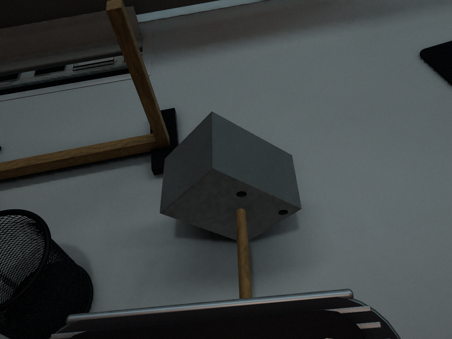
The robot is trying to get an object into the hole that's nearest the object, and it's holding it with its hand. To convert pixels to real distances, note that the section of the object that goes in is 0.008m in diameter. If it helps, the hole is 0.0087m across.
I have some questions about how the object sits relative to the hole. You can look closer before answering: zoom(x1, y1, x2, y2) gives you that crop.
zoom(200, 170, 300, 270)
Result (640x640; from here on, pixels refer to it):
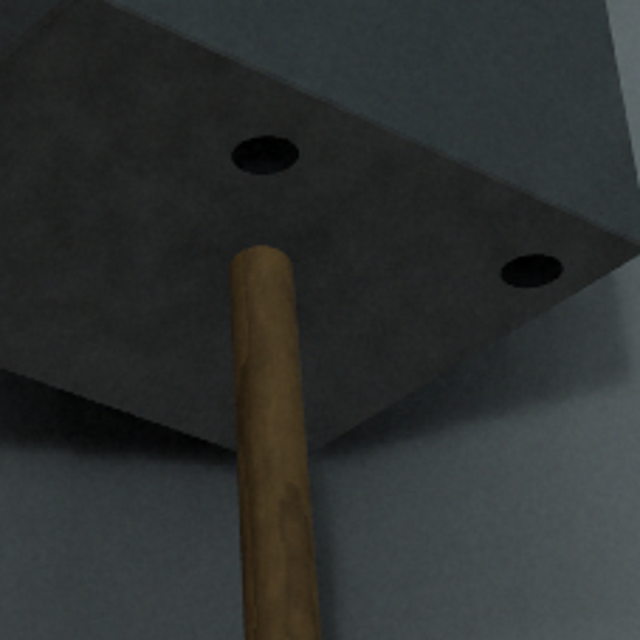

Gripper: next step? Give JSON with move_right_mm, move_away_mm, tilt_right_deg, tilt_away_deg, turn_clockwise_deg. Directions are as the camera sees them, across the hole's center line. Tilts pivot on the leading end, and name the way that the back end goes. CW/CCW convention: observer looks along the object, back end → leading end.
{"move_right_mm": 1.5, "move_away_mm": 2.6, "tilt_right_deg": 0, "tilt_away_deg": 19, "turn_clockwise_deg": 0}
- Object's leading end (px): [260, 265]
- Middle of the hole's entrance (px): [265, 155]
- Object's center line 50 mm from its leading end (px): [278, 560]
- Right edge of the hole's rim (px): [298, 153]
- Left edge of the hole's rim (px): [231, 157]
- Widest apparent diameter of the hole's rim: 67 px
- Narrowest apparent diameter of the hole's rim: 38 px
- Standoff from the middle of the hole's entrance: 18 mm
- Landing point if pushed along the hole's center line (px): [253, 144]
